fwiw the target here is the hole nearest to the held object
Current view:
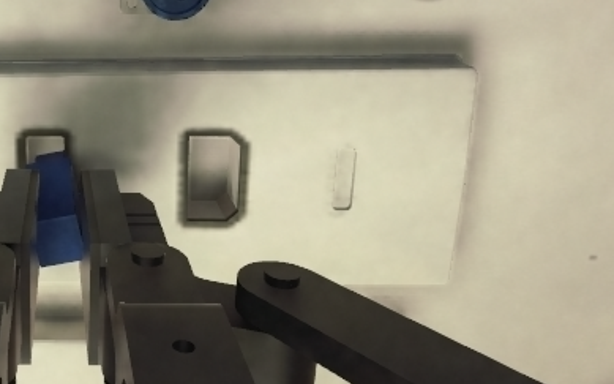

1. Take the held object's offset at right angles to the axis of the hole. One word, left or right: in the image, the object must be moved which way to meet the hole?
left

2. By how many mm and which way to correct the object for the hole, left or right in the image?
3.0 mm left

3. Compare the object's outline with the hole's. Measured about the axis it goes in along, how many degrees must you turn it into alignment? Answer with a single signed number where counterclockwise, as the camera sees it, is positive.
-13.1 degrees

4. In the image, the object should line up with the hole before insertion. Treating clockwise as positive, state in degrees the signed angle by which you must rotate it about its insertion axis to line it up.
+13.1°

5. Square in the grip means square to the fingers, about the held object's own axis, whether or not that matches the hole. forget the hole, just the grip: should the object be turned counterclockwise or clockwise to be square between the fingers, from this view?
clockwise

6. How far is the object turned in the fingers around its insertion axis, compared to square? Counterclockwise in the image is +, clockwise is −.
13.5°

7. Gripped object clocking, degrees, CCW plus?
+13.5°

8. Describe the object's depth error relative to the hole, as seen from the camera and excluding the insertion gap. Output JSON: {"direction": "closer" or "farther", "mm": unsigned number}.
{"direction": "farther", "mm": 1.9}

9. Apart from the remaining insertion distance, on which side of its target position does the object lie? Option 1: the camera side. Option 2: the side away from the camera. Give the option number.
2

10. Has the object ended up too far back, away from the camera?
Yes
